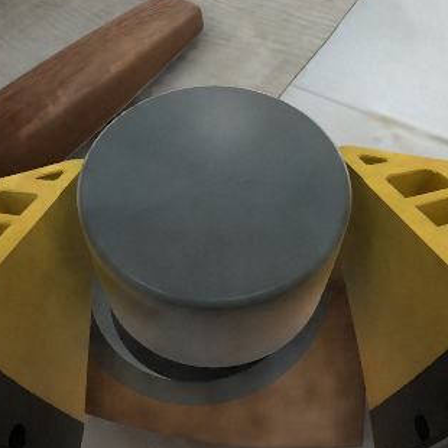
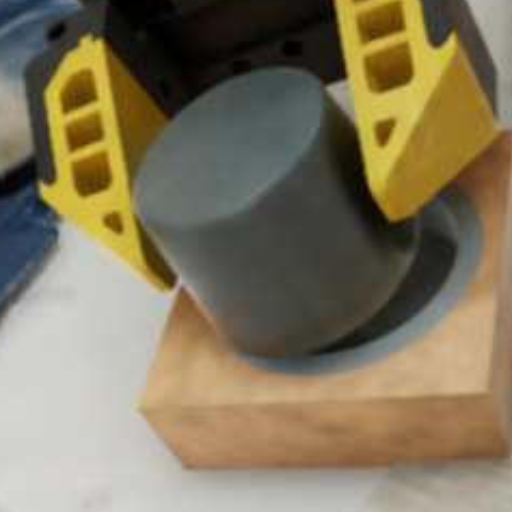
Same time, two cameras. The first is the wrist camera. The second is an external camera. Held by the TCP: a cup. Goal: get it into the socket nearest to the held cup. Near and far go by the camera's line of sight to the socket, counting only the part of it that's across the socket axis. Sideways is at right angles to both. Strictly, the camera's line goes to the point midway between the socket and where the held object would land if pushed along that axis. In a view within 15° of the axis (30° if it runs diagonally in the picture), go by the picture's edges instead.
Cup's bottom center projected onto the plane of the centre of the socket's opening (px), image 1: [215, 267]
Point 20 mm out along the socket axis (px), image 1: [177, 253]
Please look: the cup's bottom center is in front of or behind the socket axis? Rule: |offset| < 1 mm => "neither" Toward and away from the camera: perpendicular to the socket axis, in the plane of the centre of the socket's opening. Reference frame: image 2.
neither
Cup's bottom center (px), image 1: [213, 261]
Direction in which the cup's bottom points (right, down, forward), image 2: [0.35, 0.60, 0.72]
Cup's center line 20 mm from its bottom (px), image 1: [213, 230]
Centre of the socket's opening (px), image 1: [193, 277]
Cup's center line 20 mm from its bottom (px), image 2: [273, 209]
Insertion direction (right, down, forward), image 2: [0.21, 0.67, 0.72]
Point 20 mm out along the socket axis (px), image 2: [316, 204]
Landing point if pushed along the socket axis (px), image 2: [318, 273]
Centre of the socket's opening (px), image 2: [342, 260]
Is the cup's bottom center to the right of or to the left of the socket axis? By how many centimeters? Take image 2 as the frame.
0.7 cm left
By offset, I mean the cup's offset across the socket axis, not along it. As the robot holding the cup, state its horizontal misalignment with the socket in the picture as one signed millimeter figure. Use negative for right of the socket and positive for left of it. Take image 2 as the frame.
+7 mm
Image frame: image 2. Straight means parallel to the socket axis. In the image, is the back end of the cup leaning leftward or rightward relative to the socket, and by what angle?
Leftward, 8.7°
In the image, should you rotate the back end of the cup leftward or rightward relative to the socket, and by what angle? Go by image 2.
Rightward, 8.7°
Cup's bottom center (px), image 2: [311, 260]
